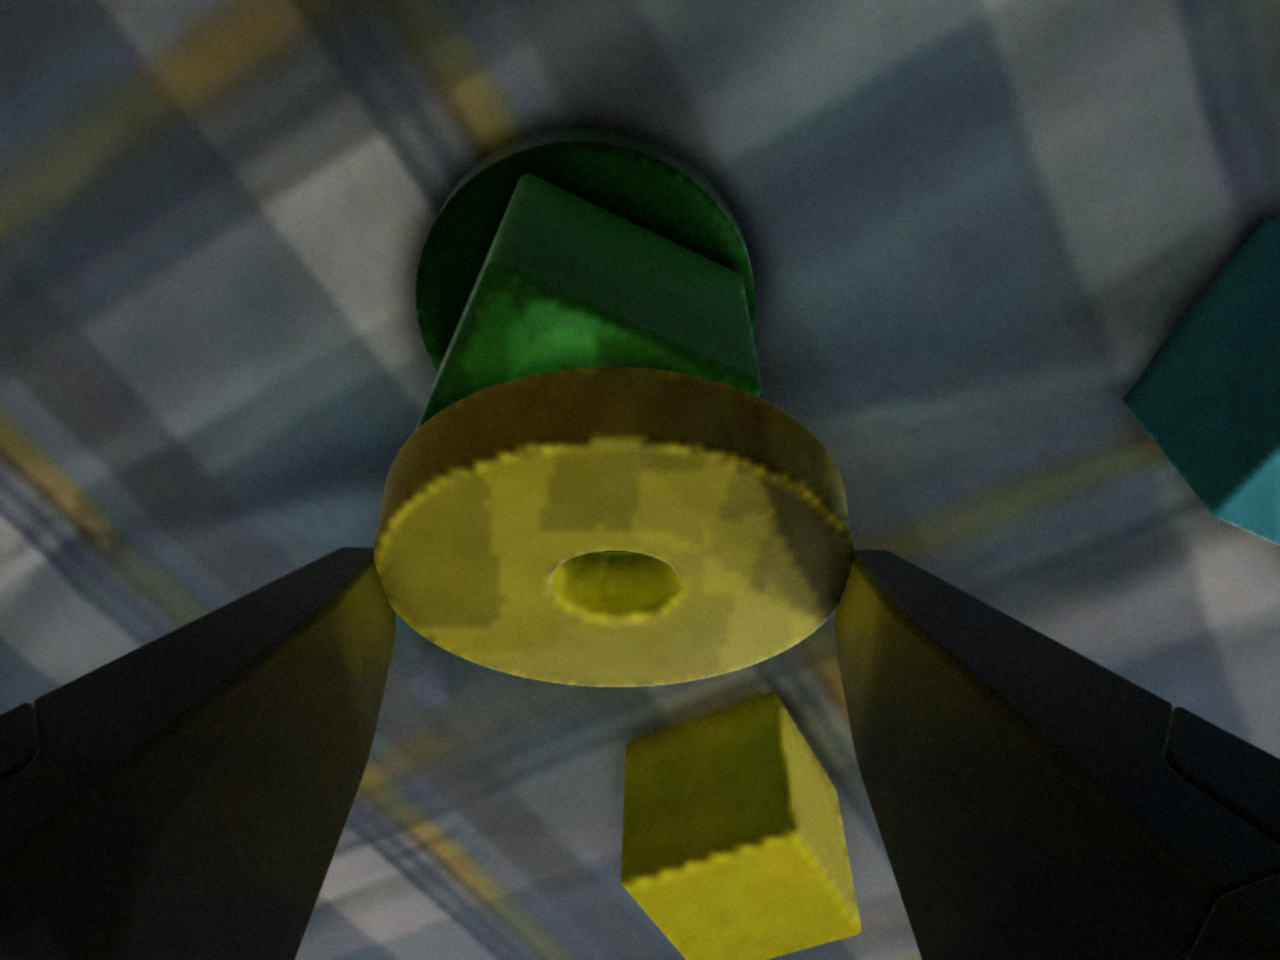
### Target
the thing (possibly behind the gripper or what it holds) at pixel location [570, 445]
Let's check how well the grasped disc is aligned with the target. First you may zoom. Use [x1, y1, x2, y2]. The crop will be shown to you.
[340, 110, 1110, 880]
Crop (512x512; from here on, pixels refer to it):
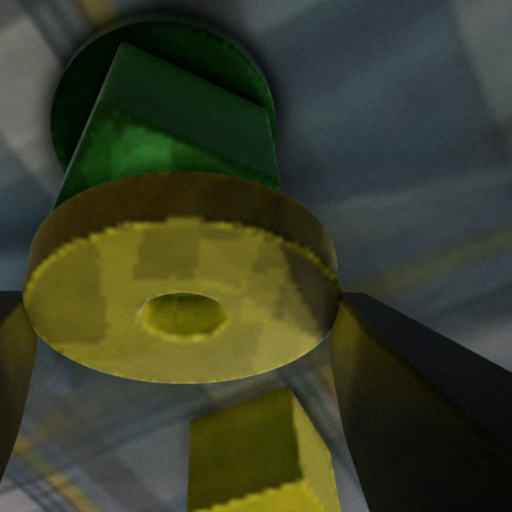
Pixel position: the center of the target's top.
(153, 223)
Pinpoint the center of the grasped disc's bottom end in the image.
(183, 271)
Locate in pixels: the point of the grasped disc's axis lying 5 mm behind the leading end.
(183, 300)
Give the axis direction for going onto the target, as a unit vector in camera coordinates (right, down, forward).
[0.02, -0.55, 0.83]
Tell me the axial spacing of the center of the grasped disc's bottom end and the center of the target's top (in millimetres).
9.9 mm
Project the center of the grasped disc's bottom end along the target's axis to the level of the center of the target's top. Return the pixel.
(185, 234)
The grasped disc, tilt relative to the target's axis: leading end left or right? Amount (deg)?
Left, 3°
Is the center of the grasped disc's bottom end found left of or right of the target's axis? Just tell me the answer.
Right
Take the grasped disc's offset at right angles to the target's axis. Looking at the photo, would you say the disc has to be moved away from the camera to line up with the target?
No
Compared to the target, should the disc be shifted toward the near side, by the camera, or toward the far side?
Toward the near side, 1.6 mm.
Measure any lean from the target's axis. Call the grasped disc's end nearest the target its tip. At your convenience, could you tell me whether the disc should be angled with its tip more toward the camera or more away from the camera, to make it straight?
Away
